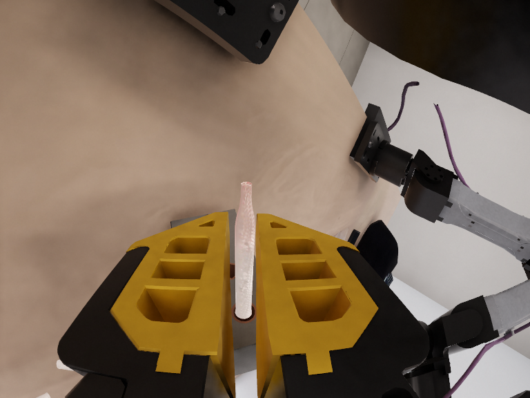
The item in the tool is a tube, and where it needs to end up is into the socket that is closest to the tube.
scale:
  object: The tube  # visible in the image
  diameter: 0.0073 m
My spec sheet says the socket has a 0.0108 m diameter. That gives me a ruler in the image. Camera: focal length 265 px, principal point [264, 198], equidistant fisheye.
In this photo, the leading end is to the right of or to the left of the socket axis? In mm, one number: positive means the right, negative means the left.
-0.3

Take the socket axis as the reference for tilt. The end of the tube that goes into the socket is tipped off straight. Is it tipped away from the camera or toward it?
toward

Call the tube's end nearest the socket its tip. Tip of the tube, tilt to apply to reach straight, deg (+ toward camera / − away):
-10°

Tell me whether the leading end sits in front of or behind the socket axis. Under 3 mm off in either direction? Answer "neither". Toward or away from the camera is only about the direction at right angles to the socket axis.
in front

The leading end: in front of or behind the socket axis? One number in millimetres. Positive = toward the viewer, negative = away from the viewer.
7.7

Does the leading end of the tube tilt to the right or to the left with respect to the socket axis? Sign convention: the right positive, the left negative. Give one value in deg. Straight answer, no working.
-1

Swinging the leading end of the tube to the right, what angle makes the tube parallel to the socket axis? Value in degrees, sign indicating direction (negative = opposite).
1
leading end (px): [243, 312]
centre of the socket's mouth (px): [244, 311]
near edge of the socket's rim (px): [244, 321]
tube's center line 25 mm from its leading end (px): [244, 272]
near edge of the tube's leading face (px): [243, 318]
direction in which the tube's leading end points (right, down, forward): [-0.06, 0.88, 0.48]
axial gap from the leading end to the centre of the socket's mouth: 14.6 mm
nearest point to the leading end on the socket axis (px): [243, 297]
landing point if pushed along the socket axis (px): [243, 325]
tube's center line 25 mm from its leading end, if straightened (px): [242, 281]
